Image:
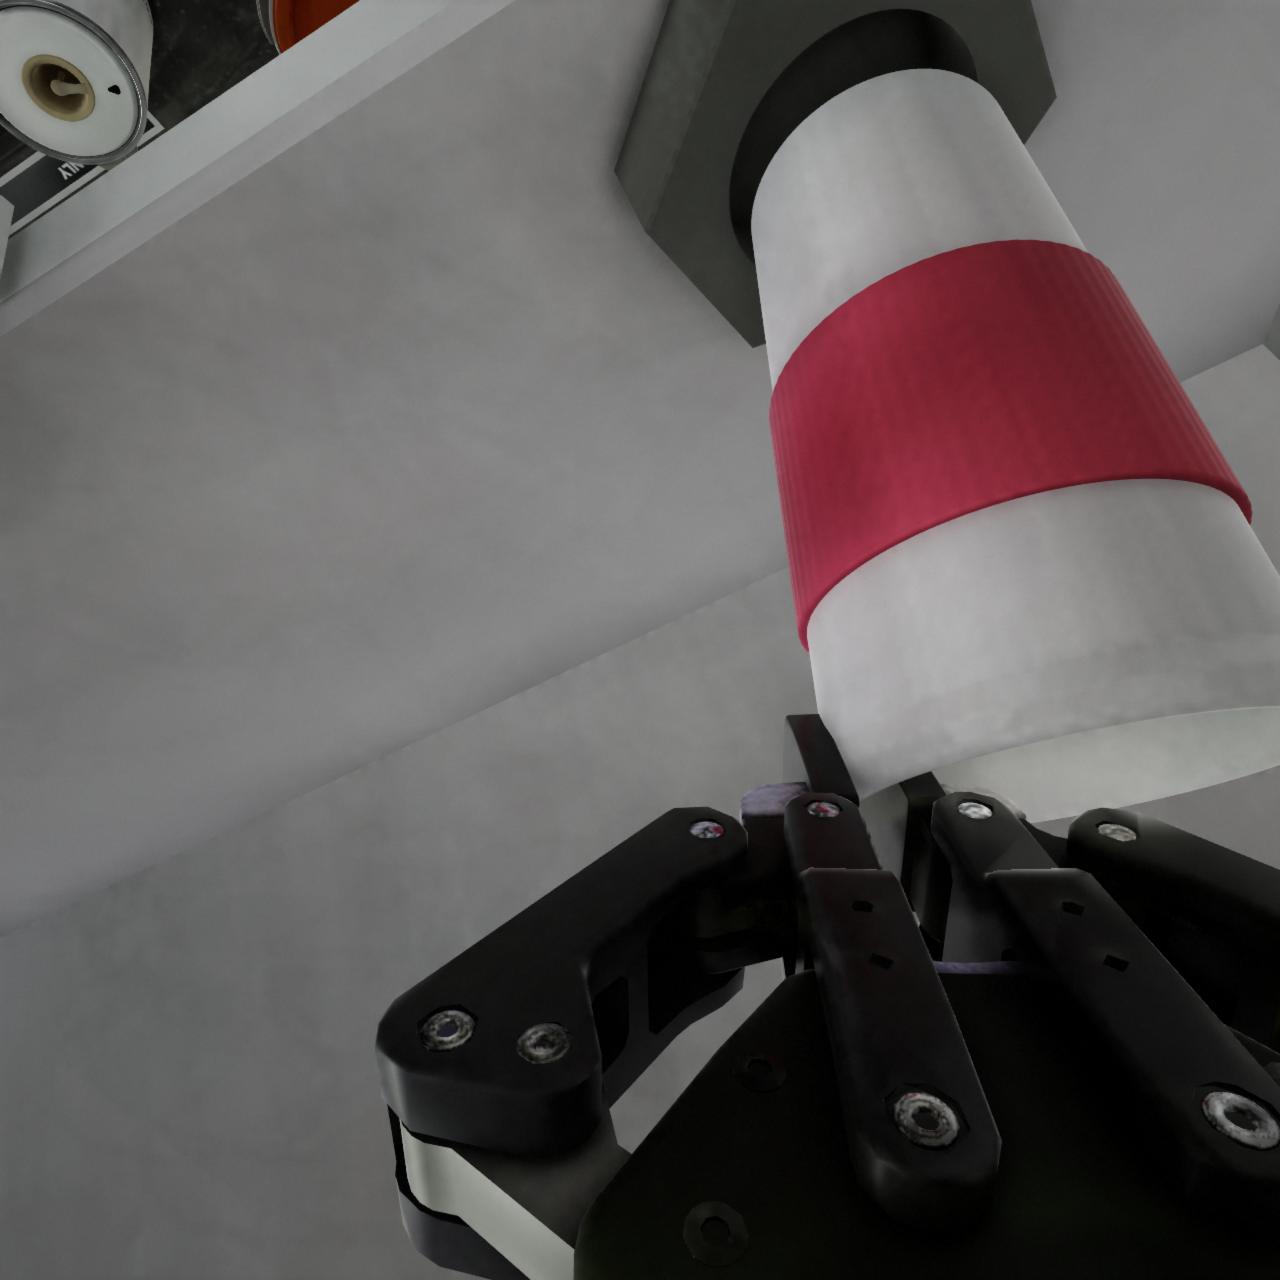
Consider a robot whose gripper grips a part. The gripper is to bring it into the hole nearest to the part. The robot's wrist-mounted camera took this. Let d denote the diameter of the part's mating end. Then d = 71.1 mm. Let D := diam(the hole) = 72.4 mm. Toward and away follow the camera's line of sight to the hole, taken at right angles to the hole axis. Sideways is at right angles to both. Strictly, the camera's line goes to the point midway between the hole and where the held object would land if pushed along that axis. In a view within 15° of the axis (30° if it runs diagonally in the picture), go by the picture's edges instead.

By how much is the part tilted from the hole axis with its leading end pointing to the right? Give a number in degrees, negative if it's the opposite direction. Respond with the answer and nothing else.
12

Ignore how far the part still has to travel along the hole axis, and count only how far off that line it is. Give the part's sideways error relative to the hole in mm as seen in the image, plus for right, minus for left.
-0.8 mm

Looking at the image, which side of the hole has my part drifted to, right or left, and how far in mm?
Left, 0.8 mm
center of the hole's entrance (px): (852,164)
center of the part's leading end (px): (875,199)
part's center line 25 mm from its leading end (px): (897,266)
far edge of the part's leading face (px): (929,268)
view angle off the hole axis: 40°
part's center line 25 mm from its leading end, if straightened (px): (918,253)
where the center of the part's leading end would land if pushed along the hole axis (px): (850,168)
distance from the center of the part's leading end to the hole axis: 0.8 mm
